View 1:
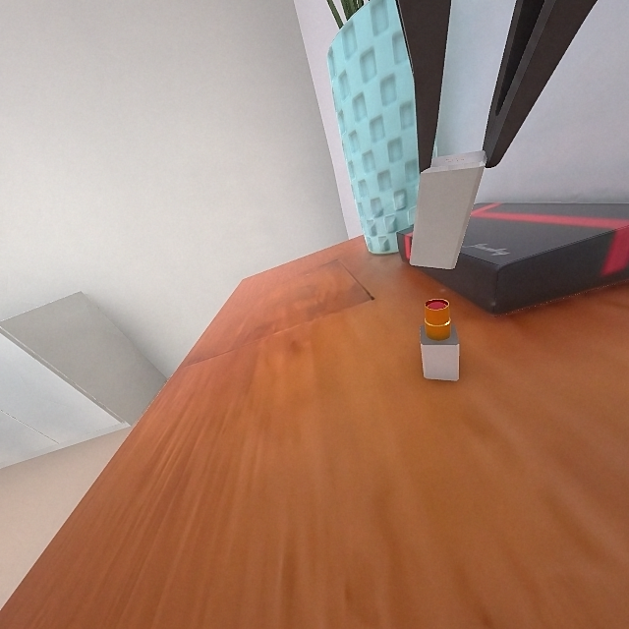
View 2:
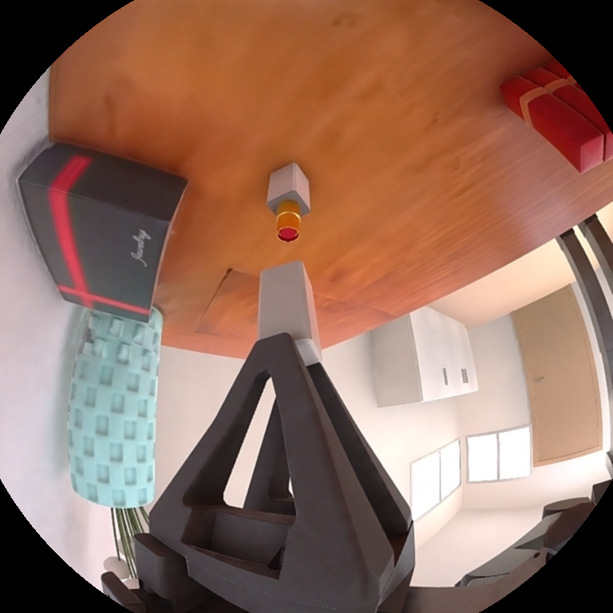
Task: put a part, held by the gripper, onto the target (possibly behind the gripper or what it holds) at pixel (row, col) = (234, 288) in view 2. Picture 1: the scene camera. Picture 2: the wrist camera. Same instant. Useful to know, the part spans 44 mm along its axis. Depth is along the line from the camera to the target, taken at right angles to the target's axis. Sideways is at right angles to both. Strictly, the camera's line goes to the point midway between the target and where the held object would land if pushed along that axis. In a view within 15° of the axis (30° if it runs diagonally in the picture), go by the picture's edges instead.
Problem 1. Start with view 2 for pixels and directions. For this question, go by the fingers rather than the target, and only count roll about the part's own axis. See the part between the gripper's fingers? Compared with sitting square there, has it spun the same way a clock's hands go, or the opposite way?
It has spun the same way as a clock's hands, by 13°.

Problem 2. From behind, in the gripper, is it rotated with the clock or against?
with

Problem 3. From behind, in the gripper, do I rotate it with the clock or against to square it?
against

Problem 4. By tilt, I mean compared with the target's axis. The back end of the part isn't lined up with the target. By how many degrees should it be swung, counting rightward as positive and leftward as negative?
-3°

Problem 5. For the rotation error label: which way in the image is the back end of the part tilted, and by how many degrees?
Right, 3°

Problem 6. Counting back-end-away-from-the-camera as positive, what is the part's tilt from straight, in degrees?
-15 degrees

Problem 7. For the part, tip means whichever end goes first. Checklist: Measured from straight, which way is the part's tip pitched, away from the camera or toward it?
The tip is pitched 15° away from the camera.
